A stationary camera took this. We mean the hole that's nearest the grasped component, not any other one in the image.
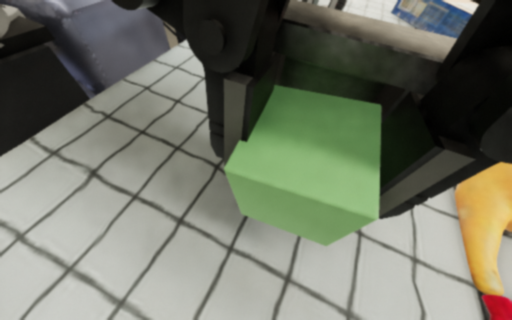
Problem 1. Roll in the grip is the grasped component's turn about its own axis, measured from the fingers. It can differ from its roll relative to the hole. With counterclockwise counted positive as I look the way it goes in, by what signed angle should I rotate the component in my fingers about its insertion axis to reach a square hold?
-8°

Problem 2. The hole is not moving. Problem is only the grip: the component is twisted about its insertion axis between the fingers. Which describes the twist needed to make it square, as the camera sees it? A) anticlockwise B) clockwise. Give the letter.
B

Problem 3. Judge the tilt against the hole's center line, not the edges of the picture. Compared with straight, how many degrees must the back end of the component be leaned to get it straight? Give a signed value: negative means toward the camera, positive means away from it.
-4°

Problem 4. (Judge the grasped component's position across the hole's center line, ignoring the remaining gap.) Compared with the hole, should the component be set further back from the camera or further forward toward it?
Further forward

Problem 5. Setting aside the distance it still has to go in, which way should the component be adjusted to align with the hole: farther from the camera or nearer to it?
Nearer

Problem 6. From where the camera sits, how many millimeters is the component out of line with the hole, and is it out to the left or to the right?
0.7 mm, to the left

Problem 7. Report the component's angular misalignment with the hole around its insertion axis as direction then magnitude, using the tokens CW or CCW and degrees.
CCW 7

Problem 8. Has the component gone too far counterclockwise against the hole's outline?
Yes
